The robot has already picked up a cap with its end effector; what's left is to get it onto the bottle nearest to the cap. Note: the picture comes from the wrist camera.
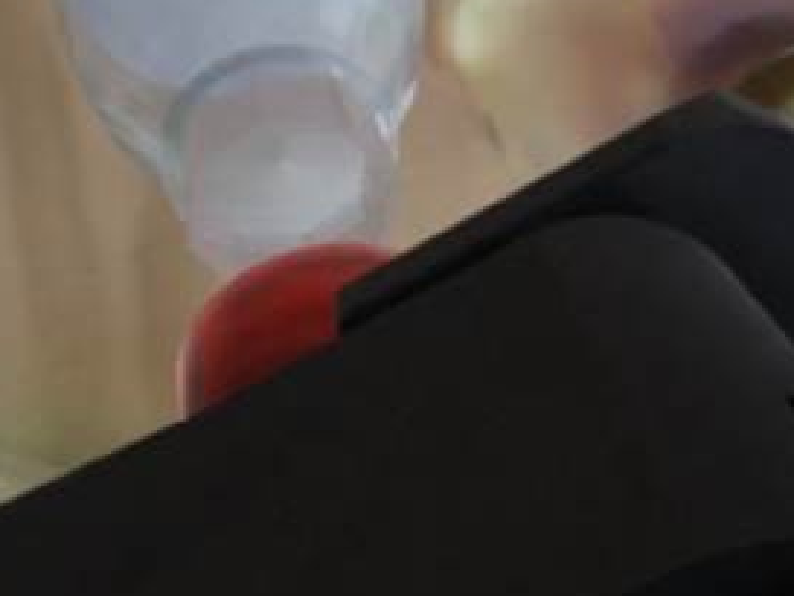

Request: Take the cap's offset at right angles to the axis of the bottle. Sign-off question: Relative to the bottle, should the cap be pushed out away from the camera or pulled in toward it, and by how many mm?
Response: In toward the camera, 2.1 mm

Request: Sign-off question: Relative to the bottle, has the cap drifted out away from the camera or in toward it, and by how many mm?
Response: Out away from the camera, 2.1 mm

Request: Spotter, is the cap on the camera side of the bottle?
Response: No
